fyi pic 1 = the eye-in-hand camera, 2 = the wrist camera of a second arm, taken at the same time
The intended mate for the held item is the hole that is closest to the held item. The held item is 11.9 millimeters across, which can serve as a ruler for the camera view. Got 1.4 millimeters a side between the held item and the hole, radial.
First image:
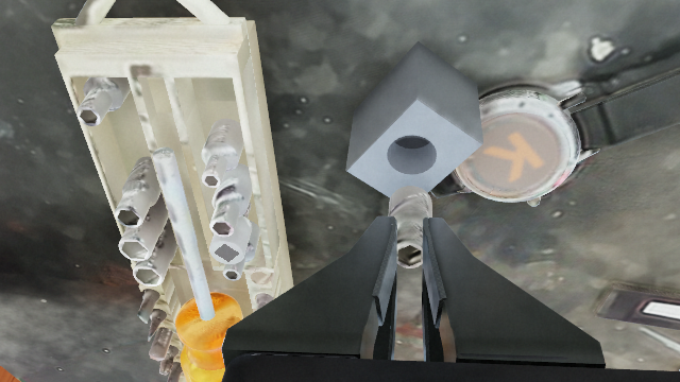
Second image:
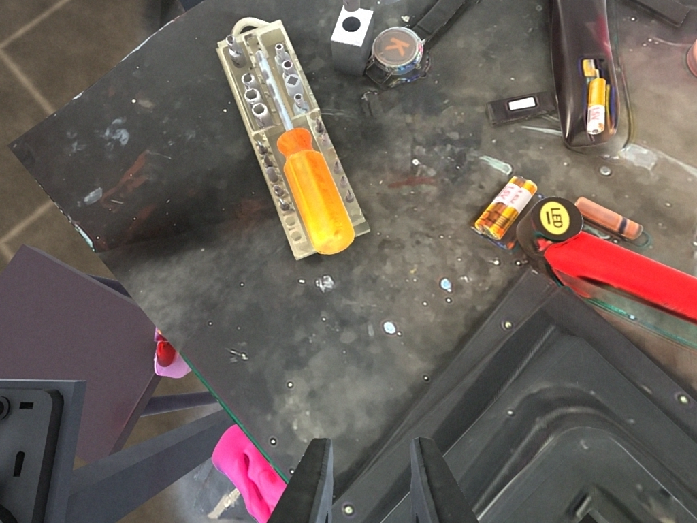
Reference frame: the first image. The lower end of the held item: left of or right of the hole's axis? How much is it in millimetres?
0.0 mm
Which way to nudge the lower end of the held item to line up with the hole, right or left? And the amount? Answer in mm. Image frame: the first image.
0.0 mm
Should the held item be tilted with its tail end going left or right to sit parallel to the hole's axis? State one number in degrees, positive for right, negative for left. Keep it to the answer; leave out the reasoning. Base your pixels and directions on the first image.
0
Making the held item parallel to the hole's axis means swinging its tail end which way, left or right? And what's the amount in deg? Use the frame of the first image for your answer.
0 deg
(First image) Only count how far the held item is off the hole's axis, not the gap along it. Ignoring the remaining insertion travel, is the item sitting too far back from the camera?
Yes.
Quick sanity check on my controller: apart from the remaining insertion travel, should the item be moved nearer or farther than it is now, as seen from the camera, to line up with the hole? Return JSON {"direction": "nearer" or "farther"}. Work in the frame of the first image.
{"direction": "nearer"}
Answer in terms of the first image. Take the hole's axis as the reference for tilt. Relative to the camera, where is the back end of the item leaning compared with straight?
Toward the camera
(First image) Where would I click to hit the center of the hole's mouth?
[411, 155]
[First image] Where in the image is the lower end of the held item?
[410, 203]
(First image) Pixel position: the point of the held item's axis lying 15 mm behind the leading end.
[410, 233]
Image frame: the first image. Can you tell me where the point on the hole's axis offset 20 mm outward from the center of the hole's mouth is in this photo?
[410, 199]
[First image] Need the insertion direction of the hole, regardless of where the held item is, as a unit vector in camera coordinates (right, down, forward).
[0.10, -0.65, 0.75]
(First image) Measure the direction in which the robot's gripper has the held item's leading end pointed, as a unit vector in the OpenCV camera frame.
[0.10, -0.51, 0.85]
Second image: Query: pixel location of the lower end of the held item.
[352, 6]
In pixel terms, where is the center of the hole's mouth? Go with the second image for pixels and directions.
[351, 24]
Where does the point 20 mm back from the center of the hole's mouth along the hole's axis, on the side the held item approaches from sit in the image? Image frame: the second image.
[350, 1]
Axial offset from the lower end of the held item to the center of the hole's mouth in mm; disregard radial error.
18.2 mm
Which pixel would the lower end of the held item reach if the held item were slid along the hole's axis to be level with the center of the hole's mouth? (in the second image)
[352, 27]
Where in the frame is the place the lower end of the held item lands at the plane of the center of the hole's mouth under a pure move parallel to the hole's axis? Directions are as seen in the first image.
[411, 163]
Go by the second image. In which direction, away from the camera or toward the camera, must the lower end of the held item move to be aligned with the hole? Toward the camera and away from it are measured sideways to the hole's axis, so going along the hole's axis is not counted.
away
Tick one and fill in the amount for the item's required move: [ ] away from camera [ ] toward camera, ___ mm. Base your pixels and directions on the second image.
Away from camera, 2.8 mm
